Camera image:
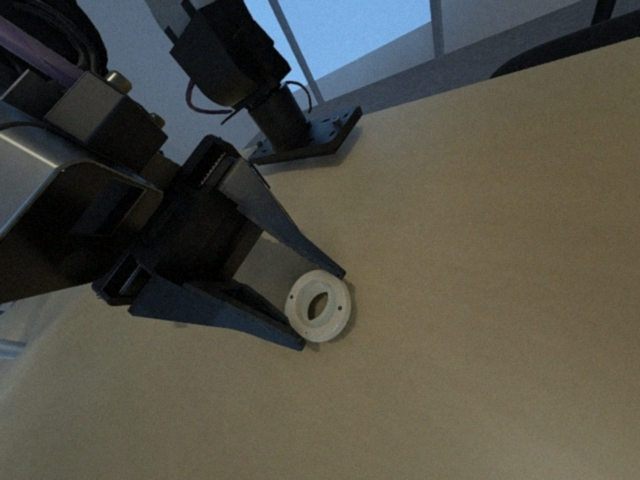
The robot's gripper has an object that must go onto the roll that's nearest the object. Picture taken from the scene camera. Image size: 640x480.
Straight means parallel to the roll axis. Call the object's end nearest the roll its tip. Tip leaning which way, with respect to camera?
Away from the camera.

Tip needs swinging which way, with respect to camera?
Toward the camera.

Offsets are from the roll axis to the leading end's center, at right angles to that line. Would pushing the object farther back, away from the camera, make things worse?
No

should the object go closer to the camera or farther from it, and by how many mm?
farther from the camera, 12.4 mm

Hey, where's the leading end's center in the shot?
(320,304)

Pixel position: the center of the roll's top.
(310,300)

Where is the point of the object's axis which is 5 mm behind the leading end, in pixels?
(316,303)

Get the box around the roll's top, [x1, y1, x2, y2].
[283, 270, 340, 335]

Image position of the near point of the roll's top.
(334,317)

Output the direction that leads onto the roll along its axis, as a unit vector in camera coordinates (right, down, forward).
[0.49, 0.57, 0.66]

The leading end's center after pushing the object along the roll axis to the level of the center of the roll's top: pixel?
(324,307)
